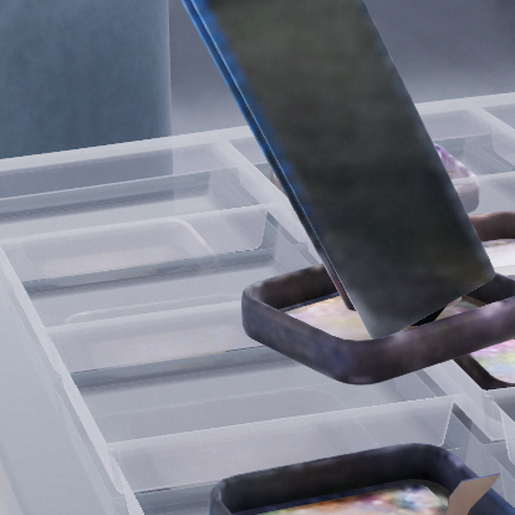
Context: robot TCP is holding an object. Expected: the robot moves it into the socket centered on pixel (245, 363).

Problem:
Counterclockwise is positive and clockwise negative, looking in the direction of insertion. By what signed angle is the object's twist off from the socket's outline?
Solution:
+19°
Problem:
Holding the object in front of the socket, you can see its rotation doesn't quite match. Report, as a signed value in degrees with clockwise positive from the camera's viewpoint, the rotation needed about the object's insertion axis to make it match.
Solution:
+19 degrees
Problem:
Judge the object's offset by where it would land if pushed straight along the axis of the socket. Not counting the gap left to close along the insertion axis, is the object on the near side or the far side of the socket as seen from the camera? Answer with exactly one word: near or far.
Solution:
far
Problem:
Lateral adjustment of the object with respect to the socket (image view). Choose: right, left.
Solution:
Left
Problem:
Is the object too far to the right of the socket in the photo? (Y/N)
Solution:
Y
